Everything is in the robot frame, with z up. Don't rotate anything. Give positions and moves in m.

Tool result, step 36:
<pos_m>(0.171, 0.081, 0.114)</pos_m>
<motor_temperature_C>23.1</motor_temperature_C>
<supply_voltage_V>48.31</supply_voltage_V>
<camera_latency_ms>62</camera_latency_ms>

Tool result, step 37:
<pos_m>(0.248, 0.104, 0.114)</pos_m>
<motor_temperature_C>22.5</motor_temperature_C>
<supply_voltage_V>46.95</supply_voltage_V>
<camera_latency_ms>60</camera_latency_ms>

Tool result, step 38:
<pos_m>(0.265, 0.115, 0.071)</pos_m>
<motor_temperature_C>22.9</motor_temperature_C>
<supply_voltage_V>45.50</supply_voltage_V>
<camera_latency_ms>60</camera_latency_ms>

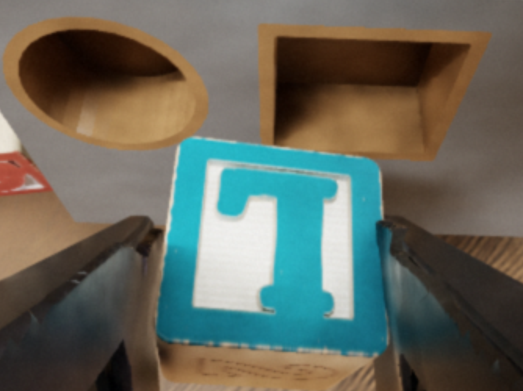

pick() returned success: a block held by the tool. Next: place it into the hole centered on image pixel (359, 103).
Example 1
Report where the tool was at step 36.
(0.171, 0.081, 0.114)
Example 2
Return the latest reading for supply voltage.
45.50 V
